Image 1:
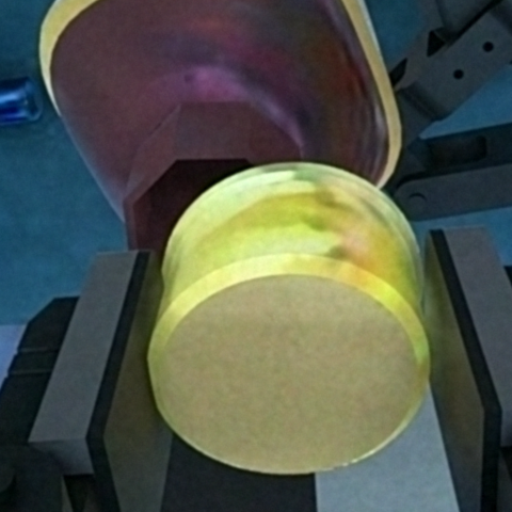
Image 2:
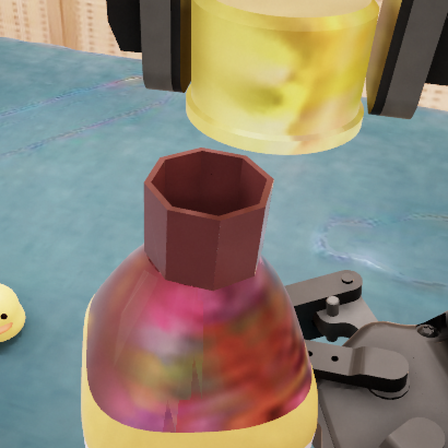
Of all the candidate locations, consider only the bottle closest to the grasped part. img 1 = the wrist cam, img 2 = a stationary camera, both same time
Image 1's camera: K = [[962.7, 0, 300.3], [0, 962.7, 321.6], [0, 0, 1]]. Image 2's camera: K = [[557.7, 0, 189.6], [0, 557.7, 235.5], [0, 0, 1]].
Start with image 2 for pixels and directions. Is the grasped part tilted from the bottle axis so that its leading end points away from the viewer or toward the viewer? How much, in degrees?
1° away
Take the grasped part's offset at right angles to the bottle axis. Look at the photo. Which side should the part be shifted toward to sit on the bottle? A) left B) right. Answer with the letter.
A
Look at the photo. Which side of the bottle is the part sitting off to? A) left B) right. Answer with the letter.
B
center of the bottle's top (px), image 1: [215, 233]
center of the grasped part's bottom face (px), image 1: [292, 277]
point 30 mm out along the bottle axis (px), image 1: [204, 348]
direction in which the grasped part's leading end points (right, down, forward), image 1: [-0.01, -0.55, 0.84]
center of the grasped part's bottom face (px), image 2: [272, 113]
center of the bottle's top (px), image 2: [210, 180]
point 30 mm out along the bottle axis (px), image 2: [221, 38]
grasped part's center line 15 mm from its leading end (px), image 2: [282, 35]
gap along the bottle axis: 17 mm
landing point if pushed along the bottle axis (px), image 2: [261, 185]
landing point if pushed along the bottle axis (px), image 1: [290, 220]
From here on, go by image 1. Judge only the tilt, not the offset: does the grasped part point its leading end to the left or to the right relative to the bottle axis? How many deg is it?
1° right
